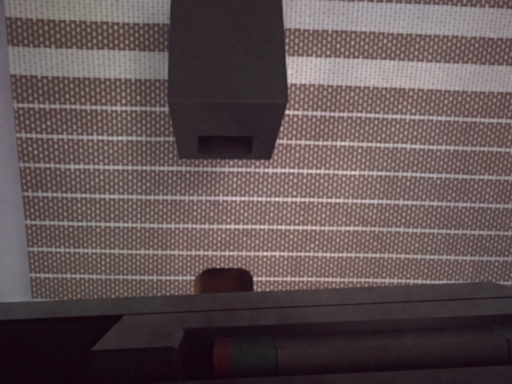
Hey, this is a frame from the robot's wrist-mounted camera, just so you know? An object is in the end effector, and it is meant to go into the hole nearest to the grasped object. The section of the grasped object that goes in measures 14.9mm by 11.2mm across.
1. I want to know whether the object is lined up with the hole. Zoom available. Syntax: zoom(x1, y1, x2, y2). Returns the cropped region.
zoom(110, 100, 310, 300)
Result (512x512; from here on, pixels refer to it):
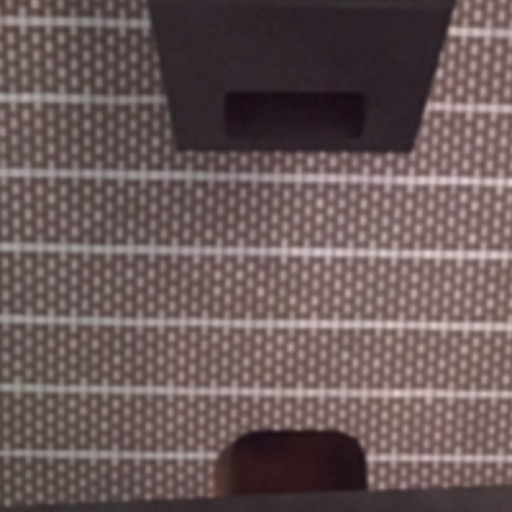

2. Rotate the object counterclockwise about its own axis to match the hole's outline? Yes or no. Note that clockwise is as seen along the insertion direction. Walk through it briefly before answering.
Across its leading end, its midline runs from (225,434) to (348,436)
Matched to the hole, that would run from (223,437) to (352,433)
So it's rolled about 16° clockwise
=> yes

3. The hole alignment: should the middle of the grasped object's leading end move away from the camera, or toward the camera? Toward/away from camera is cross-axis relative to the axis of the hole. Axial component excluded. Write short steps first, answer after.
Leading end at (288,435), hole at (294,116)
Gap along the axis ≈ 34.2 mm
Pushed straight in, it lands at (286,146)
Its miss has a component of 29.6 px away from the camera
Scale that way ≈ 3.58 px/mm
Offset = 29.6 / 3.58 = 8.3 mm
=> toward

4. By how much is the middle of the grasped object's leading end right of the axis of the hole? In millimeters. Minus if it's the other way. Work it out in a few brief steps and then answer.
Leading end at (288,435), hole at (294,116)
Gap along the axis ≈ 34.2 mm
Pushed straight in, it lands at (286,146)
Its miss has a component of 8.8 px left
Scale that way ≈ 8.7 px/mm
Offset = 8.8 / 8.7 = 1.0 mm
=> -1.0

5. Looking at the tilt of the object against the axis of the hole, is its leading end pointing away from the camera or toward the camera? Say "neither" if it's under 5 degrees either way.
neither
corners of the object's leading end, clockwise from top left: (214,442), (238,424), (364,427), (333,444)
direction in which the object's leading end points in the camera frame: [-0.05, -0.94, 0.34]
